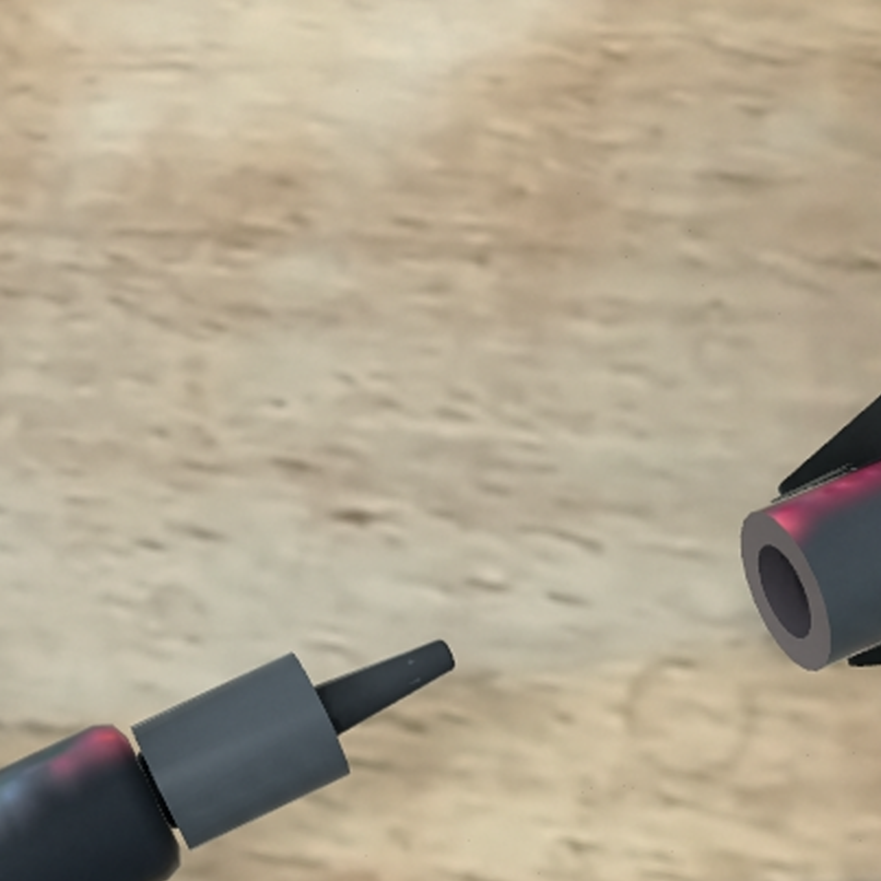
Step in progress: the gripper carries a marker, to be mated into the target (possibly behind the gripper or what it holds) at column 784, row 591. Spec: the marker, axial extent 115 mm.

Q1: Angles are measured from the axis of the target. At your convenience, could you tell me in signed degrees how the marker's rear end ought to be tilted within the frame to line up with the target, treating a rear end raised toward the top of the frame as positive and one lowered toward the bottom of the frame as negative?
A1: +3°
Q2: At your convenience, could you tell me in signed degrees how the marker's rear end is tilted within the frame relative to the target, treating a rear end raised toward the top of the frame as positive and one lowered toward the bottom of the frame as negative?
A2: -3°
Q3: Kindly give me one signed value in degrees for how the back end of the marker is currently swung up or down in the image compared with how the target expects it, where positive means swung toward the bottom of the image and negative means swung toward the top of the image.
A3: +3°
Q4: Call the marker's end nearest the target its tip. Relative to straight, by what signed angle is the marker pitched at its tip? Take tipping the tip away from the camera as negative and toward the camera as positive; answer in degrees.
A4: +4°
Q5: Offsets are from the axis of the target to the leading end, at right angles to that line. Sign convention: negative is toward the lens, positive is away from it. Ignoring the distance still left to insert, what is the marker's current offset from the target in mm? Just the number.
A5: 2.8
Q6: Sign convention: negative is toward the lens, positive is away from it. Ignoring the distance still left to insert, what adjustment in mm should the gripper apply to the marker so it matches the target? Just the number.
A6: -2.8
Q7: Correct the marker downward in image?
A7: Yes
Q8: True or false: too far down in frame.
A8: False
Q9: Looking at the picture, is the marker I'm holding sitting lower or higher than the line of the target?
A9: higher
